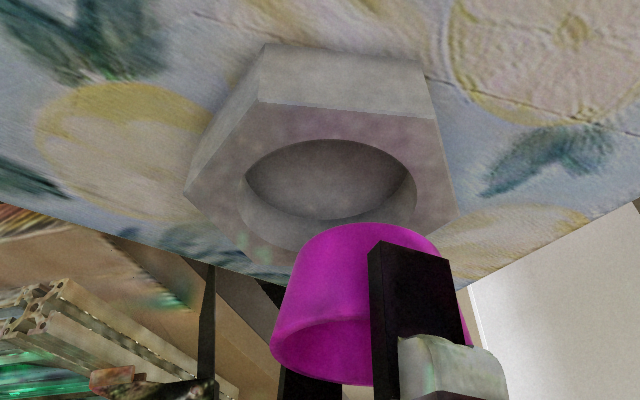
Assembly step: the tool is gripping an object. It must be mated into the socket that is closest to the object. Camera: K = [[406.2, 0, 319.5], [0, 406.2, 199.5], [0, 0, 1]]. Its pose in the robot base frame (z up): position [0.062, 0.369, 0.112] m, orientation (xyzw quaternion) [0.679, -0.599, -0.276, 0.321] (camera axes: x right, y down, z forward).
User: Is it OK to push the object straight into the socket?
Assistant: Not yet. Tilt the object's rear end 4.1 degrees right, pivoting on its leading end. Shift the object 12.8 mm left and 18.7 mm towards the camera. Then guide it straight in.
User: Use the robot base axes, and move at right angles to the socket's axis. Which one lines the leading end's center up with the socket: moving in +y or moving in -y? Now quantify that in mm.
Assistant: +y, 16.6 mm
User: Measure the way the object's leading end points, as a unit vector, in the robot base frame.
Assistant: [0.01, -0.07, -1.00]
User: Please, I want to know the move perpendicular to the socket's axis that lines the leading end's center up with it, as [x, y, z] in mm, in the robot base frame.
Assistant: [15.5, 16.6, 0.0]
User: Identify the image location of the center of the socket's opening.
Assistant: (326, 206)
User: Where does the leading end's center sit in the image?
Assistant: (367, 258)
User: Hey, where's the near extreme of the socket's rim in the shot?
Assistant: (318, 139)
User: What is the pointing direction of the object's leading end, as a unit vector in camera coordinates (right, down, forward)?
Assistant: [0.06, -0.77, 0.64]
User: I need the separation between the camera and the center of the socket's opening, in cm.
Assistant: 13.5 cm
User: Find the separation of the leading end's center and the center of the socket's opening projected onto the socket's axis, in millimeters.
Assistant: 9.5 mm
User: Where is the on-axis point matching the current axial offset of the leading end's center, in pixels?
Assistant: (327, 230)
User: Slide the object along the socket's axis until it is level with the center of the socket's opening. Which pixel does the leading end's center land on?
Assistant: (365, 236)
